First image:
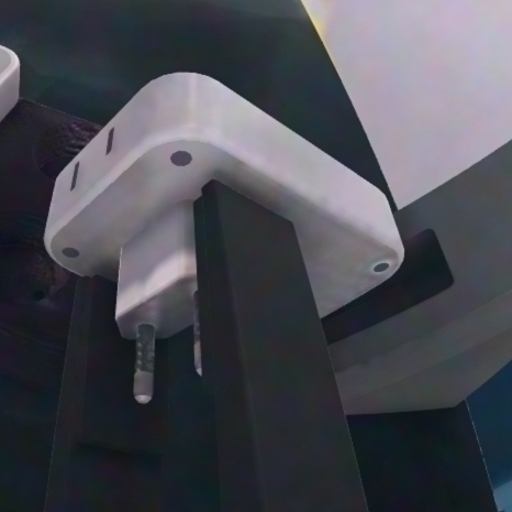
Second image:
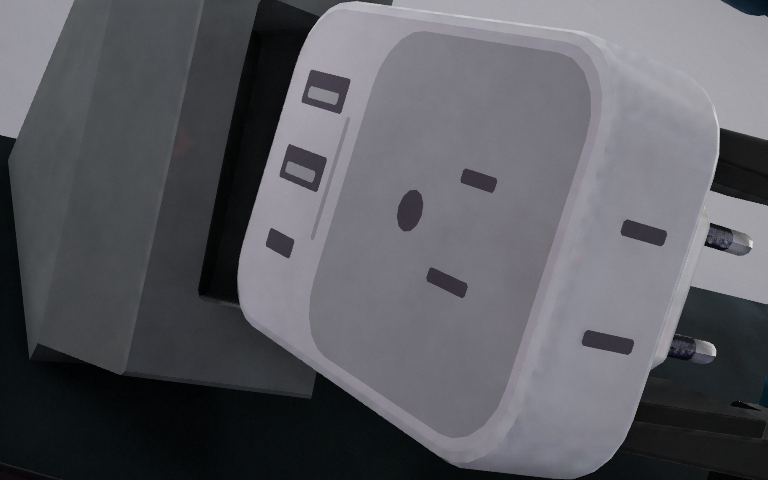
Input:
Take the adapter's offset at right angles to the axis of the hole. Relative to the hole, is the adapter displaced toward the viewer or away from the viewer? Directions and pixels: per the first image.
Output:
Away from the viewer
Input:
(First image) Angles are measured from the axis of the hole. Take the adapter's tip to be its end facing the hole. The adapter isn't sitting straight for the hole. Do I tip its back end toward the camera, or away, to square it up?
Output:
Toward
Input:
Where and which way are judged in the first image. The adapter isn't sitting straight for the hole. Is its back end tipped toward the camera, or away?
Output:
Away
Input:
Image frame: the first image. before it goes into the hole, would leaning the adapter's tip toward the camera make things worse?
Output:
yes
